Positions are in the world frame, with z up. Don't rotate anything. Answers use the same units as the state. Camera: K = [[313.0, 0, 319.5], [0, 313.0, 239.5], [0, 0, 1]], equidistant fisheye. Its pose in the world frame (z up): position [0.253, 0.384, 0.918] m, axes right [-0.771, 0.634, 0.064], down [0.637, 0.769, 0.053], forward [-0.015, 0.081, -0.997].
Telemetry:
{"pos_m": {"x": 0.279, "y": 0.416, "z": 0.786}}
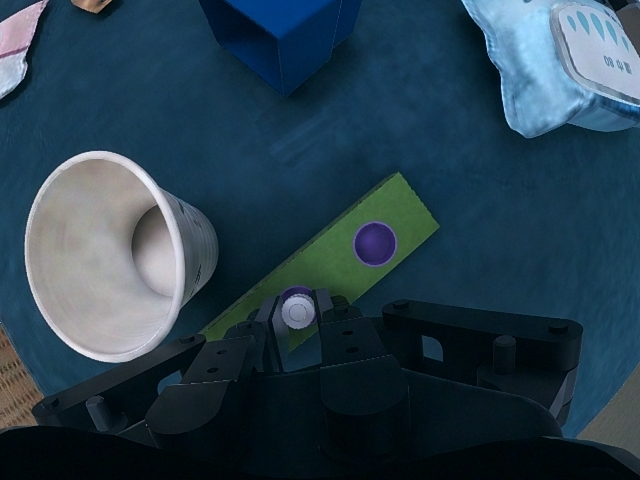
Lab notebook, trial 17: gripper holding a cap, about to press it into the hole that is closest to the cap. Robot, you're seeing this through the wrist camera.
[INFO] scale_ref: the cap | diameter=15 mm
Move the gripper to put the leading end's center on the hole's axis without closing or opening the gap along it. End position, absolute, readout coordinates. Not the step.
{"x": 0.279, "y": 0.415, "z": 0.786}
